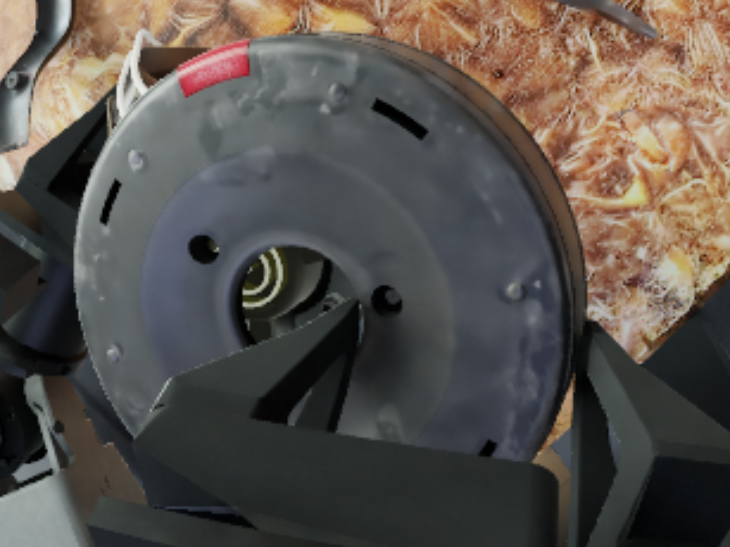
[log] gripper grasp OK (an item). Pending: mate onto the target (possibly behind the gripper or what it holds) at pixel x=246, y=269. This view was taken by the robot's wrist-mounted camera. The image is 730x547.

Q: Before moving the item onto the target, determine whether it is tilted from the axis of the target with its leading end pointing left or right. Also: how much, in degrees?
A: right, 4 degrees

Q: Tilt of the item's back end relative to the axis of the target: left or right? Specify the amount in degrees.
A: left, 4 degrees

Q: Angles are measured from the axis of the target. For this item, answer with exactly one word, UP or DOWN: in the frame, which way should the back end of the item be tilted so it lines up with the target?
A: UP

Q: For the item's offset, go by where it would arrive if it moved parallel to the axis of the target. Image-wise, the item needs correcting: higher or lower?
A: Higher

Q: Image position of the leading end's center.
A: (325,292)

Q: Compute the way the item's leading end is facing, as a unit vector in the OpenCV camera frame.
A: [0.33, -0.34, 0.88]

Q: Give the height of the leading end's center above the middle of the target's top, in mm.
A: 10.2 mm

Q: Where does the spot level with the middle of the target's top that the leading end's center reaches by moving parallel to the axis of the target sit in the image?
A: (336,284)
